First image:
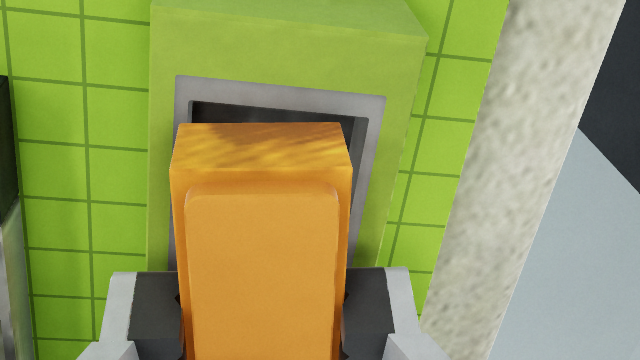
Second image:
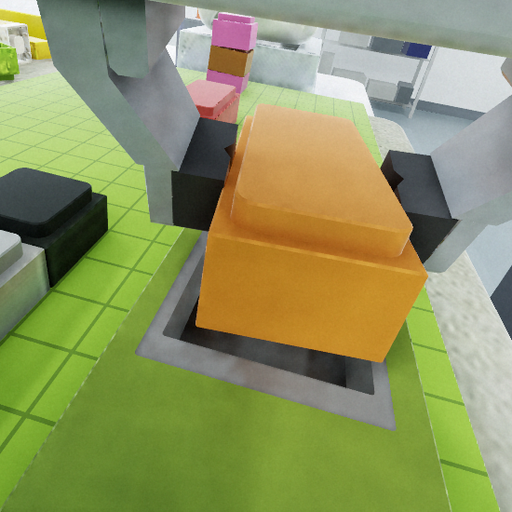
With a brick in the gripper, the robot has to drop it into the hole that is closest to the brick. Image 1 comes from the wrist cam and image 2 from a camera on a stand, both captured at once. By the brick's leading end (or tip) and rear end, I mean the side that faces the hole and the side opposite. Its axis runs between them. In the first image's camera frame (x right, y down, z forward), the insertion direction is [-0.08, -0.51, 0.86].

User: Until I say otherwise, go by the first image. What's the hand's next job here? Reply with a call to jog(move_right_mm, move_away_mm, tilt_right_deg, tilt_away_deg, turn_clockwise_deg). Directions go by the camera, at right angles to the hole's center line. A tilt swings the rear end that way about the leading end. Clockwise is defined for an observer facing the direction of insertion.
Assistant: jog(0.3, 0.2, -1, 1, 6)
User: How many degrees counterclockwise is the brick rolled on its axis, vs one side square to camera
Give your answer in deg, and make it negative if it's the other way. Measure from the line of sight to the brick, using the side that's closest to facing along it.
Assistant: -1
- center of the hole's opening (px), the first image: (263, 247)
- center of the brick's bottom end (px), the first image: (261, 253)
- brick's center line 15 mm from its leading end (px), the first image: (263, 297)
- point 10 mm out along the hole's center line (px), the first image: (263, 275)
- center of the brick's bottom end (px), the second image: (286, 239)
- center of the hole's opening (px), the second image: (285, 248)
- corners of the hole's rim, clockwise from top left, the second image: (242, 176), (353, 201), (375, 396), (161, 334)
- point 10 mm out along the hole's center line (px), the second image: (295, 213)
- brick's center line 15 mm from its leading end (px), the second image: (301, 184)
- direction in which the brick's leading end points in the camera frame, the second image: [-0.15, 0.85, 0.50]
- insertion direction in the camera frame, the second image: [-0.14, 0.85, 0.52]
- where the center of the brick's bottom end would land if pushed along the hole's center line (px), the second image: (284, 248)
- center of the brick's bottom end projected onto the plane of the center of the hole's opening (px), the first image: (261, 247)
